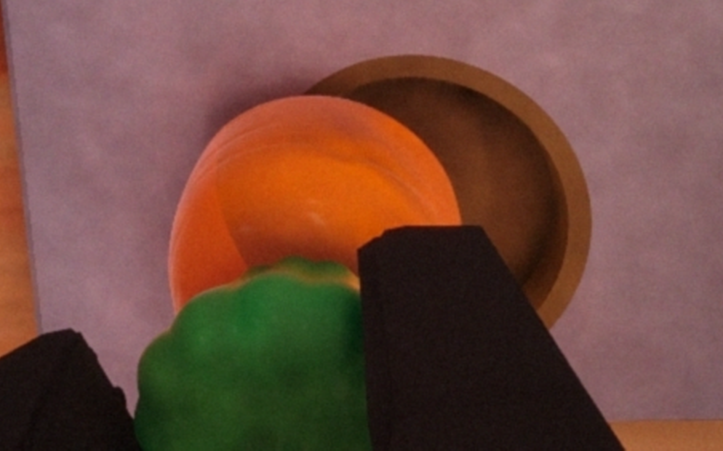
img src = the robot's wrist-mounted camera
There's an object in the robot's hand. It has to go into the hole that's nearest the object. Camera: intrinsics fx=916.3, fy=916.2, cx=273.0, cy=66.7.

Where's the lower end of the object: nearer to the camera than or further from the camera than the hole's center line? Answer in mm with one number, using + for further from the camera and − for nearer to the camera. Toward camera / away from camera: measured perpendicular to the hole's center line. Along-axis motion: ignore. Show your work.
Leading end at (318, 222), hole at (413, 224)
Gap along the axis ≈ 5.7 mm
Pushed straight in, it lands at (320, 210)
Its miss has a component of 12.4 px nearer to the camera
Scale that way ≈ 6.83 px/mm
Offset = 12.4 / 6.83 = 1.8 mm
Answer: -1.8
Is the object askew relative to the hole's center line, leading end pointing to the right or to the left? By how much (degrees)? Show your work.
Leading end at (318, 222)
30 mm back along its center line: (297, 356)
If it were straight, that would be at (302, 313)
The difference has a component of 5.7 px to the left
At about 9.59 px/mm, that's 5.7 / 9.59 = 0.6 mm
Its tail end leans asin(0.6 / 30) = 1° that way, so its leading end points to the right
Answer: right, 1°
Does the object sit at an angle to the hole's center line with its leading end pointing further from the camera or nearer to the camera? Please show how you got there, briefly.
Leading end at (318, 222)
30 mm back along its center line: (297, 356)
If it were straight, that would be at (302, 313)
The difference has a component of 44.6 px further from the camera
At about 9.09 px/mm, that's 44.6 / 9.09 = 4.9 mm
Its tail end leans asin(4.9 / 30) = 9° that way, so its leading end points nearer to the camera
Answer: nearer
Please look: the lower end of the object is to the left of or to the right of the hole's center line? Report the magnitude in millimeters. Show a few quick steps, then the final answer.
Leading end at (318, 222), hole at (413, 224)
Gap along the axis ≈ 5.7 mm
Pushed straight in, it lands at (320, 210)
Its miss has a component of 92.8 px to the left
Scale that way ≈ 7.12 px/mm
Offset = 92.8 / 7.12 = 13.0 mm
Answer: left, 13.0 mm
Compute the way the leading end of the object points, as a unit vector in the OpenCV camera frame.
[0.12, -0.31, 0.94]
